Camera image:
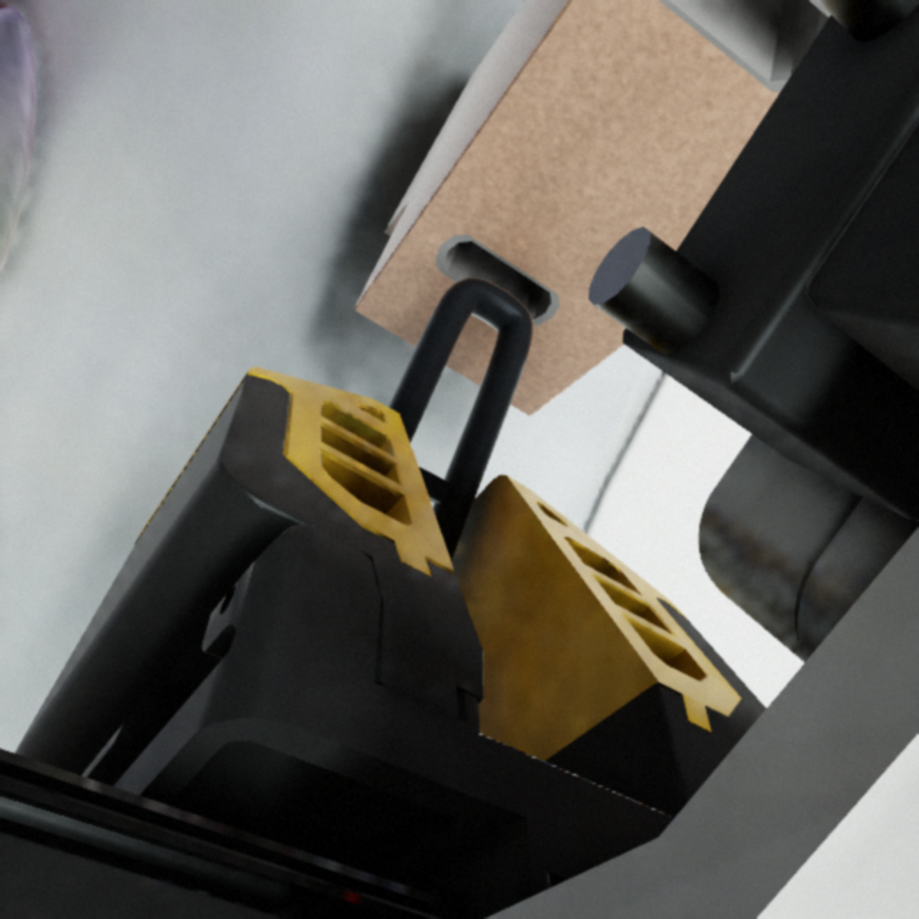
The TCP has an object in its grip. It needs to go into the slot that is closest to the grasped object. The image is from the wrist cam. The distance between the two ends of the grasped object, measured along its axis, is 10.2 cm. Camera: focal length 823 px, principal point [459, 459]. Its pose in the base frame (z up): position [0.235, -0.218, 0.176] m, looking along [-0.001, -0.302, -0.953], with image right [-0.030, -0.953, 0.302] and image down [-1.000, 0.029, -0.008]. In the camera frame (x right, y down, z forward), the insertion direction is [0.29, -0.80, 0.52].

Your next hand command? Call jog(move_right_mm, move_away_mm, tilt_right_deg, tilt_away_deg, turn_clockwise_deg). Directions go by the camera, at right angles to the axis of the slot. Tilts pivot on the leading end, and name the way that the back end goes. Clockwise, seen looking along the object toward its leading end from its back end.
jog(-0.8, 1.8, 1, -13, 0)
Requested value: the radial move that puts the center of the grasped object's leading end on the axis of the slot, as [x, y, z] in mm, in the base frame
[-0.5, 0.6, -1.8]
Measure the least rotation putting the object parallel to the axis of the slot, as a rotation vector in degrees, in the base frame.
[6, 12, -2]
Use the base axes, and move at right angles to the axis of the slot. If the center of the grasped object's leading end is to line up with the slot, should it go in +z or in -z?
-z
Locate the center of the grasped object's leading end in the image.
[498, 291]
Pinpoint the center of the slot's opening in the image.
[497, 282]
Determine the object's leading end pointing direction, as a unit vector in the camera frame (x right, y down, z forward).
[0.36, -0.88, 0.32]
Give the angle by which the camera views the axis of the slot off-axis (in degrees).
46
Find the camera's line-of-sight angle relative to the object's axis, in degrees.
60
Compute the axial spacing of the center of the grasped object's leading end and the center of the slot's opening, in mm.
4
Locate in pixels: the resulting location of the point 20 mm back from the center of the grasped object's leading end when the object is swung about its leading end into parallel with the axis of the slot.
[468, 369]
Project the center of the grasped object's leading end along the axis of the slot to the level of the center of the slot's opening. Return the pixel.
[503, 277]
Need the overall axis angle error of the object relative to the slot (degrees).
13
